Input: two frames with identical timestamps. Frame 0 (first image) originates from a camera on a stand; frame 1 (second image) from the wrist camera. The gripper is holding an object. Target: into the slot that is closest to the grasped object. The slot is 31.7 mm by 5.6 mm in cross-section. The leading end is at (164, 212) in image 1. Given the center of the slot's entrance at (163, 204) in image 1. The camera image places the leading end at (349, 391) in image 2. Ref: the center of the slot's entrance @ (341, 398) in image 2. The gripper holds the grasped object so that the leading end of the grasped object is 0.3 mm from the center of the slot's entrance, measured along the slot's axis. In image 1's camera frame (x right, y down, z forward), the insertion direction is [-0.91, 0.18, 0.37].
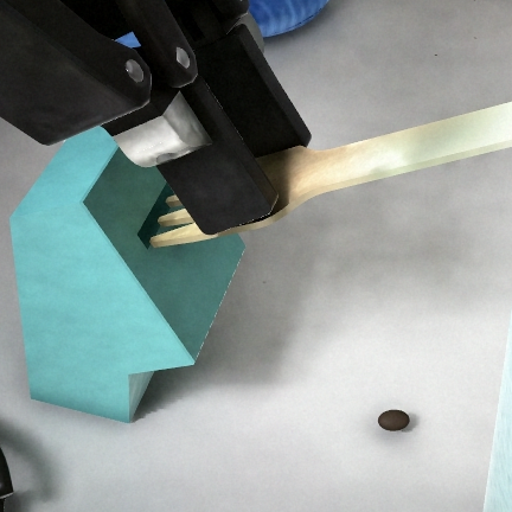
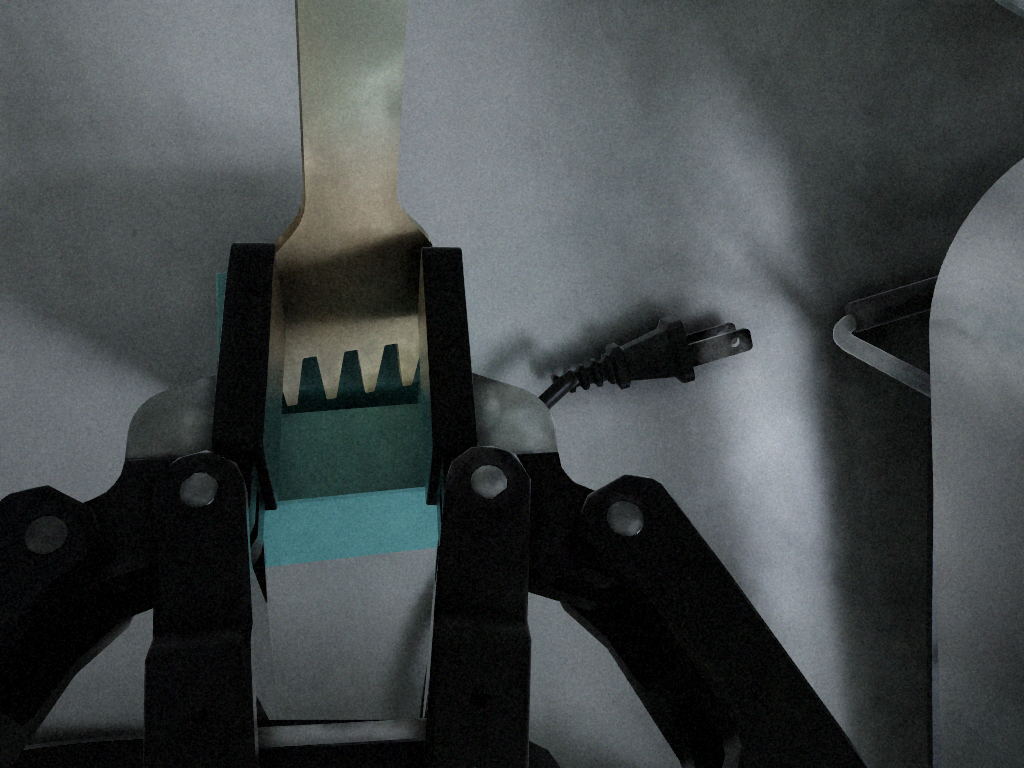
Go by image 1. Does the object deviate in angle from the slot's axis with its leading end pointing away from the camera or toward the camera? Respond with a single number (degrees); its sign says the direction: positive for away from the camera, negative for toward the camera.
1.0
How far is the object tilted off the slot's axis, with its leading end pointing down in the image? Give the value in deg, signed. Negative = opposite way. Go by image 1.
1.9
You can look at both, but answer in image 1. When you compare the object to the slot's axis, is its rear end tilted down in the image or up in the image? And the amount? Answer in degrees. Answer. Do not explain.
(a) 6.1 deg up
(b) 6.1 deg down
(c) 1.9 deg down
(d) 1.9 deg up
d
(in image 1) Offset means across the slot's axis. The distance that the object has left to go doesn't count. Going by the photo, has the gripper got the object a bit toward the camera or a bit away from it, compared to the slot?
A bit toward the camera, 0.7 mm.
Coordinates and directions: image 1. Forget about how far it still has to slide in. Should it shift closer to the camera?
No
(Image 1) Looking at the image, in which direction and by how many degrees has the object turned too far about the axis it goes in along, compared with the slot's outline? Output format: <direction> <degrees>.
counterclockwise 6.6
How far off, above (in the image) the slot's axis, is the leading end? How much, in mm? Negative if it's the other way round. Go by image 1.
-2.1
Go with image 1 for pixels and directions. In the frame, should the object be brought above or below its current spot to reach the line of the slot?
Above
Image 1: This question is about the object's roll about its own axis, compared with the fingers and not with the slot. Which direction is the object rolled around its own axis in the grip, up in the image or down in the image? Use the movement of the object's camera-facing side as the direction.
down
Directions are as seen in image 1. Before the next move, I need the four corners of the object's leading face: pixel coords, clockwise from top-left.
(174, 178), (178, 183), (153, 248), (148, 243)
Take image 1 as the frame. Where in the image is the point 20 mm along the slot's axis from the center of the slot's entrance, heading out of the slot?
(224, 191)
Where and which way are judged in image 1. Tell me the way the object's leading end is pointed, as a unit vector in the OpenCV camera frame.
[-0.90, 0.21, 0.39]
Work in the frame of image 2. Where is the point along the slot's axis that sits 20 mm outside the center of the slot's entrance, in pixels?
(340, 329)
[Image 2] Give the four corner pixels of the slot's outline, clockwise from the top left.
(257, 393), (419, 381), (423, 403), (258, 416)
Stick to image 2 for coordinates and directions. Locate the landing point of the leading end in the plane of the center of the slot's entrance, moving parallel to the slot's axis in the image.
(349, 392)
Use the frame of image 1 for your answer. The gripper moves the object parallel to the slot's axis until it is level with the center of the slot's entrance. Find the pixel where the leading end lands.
(163, 212)
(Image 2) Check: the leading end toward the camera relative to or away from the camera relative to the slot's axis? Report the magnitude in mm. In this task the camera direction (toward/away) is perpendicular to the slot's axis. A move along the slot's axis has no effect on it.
away, 1.6 mm
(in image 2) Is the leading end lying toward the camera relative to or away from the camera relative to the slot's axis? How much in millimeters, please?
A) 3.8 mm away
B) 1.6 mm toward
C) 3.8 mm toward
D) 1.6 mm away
D
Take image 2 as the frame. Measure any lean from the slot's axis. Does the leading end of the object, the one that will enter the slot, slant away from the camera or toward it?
away
